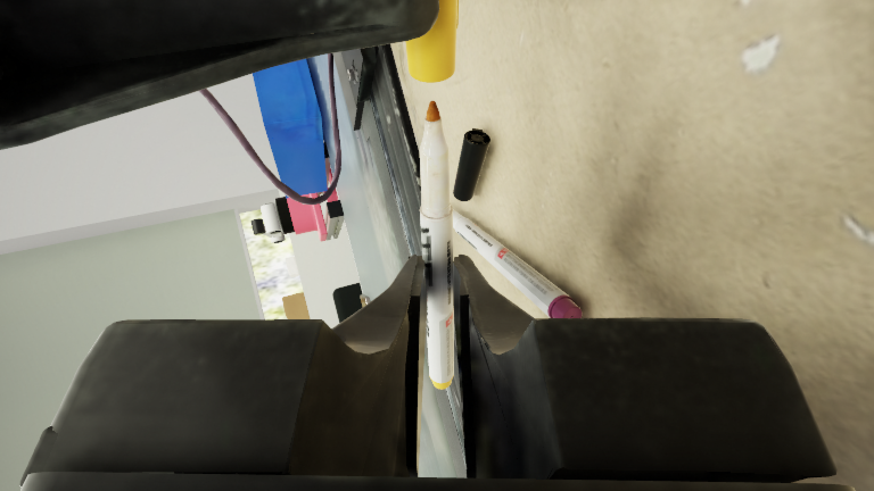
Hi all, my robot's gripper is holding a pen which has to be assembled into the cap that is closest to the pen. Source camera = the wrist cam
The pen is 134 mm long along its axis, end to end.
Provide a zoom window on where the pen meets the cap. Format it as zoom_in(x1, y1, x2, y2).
zoom_in(350, 40, 520, 210)
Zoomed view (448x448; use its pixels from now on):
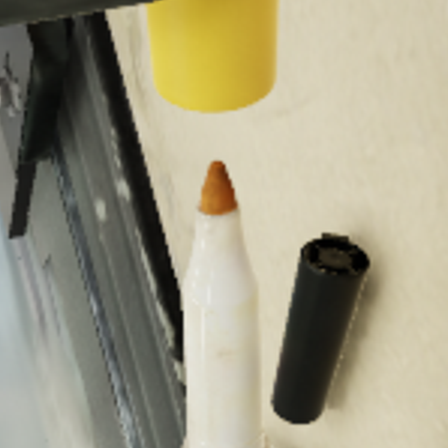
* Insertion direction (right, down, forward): [-0.03, -0.60, -0.80]
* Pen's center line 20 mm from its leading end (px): [223, 342]
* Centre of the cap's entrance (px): [215, 78]
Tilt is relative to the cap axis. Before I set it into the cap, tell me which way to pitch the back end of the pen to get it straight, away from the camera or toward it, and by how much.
Away from the camera by 9°
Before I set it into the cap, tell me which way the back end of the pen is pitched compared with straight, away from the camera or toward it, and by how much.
Toward the camera by 9°
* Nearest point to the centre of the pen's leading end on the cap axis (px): [218, 160]
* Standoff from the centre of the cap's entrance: 8.3 mm
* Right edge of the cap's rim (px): [268, 76]
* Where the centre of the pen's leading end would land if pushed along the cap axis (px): [213, 79]
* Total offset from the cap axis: 0.2 mm
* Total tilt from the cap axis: 9 degrees
